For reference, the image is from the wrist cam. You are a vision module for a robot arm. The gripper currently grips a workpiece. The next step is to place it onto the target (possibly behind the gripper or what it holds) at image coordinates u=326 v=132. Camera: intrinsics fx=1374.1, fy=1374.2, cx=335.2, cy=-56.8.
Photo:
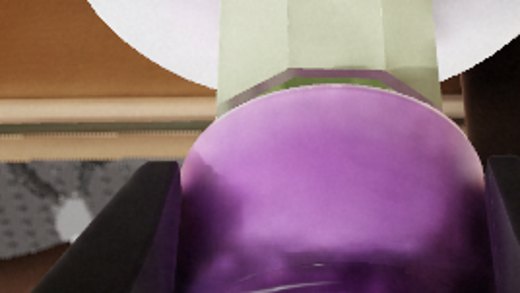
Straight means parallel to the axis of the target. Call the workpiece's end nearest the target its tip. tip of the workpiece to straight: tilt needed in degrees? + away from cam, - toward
-7°

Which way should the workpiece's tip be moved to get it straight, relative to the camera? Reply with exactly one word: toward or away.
toward

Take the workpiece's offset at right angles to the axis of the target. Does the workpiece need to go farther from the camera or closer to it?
Farther from the camera, by 1.6 mm.

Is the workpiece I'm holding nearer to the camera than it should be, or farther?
It's nearer than it should be.

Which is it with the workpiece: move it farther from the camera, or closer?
Move it farther from the camera, 1.6 mm.
